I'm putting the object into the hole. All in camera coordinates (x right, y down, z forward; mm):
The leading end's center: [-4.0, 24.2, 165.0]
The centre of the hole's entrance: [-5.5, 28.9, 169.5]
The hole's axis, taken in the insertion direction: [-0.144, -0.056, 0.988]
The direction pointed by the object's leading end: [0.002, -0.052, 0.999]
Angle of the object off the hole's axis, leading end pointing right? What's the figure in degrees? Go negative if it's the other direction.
8
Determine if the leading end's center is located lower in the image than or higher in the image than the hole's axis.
Higher
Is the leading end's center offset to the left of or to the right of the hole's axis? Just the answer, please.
Right
